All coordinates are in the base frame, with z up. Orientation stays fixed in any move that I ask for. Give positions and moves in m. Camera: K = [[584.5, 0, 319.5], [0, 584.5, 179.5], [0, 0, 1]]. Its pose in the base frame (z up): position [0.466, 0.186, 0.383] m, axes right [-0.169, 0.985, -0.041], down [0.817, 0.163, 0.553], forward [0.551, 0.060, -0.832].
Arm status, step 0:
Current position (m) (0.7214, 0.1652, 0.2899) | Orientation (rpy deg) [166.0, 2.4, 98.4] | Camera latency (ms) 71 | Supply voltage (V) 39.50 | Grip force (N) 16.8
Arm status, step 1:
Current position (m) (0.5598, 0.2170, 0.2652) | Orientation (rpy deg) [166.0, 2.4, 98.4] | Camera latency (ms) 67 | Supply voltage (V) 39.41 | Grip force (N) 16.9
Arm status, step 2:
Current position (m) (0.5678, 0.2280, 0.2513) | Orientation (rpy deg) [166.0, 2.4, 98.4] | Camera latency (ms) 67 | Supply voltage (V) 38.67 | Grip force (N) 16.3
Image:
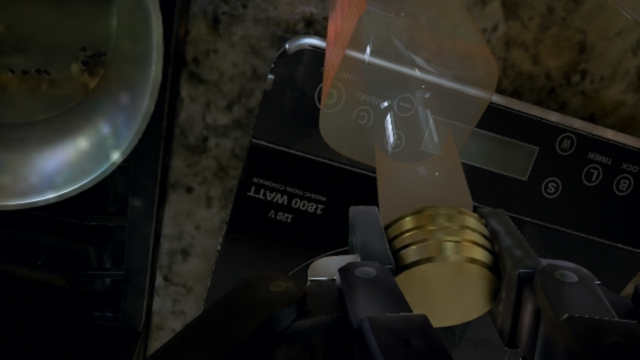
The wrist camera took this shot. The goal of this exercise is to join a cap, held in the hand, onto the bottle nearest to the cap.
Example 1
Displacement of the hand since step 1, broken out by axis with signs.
(0.0080, 0.0110, -0.0139)

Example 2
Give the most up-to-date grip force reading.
16.3 N

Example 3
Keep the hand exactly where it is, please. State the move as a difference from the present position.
(0.0000, 0.0000, 0.0000)

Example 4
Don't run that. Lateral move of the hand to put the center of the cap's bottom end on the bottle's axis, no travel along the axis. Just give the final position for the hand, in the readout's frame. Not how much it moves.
(0.5612, 0.2251, 0.2513)
